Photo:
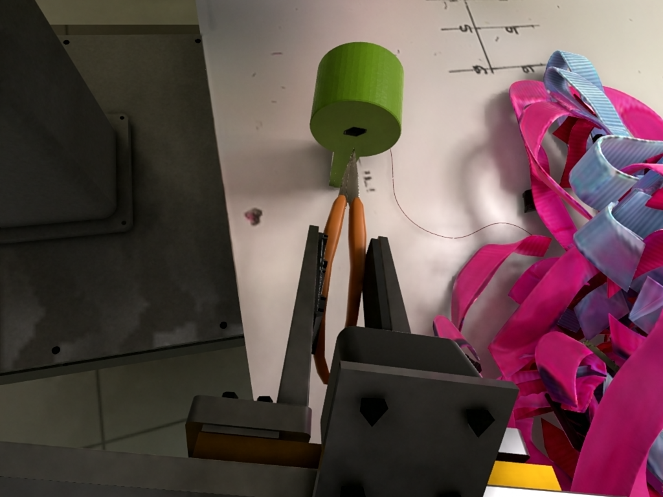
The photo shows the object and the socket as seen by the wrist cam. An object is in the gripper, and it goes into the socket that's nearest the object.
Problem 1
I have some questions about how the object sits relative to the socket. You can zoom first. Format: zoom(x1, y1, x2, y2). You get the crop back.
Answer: zoom(300, 100, 410, 210)
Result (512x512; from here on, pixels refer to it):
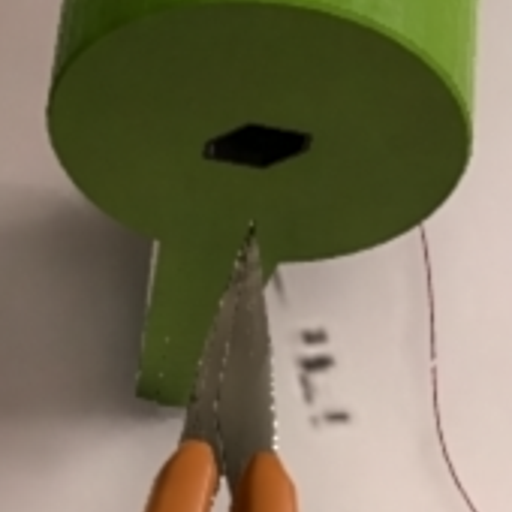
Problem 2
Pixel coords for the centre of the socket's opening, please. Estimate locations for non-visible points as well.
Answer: (256, 146)
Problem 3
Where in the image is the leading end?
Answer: (251, 224)
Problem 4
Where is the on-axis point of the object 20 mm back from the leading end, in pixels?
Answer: (233, 400)
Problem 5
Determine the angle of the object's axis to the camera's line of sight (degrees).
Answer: 57°
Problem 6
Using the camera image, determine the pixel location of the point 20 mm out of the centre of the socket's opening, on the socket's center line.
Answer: (240, 311)
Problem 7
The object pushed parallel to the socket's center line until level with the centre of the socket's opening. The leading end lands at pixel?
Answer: (260, 127)
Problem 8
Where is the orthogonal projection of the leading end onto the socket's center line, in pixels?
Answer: (247, 242)
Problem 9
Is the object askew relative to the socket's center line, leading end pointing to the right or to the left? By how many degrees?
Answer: 0°
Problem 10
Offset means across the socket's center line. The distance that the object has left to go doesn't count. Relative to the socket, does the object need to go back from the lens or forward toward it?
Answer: Back from the lens, 3.2 mm.
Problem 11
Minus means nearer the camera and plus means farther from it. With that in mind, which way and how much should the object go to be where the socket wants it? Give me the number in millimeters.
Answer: +3.2 mm
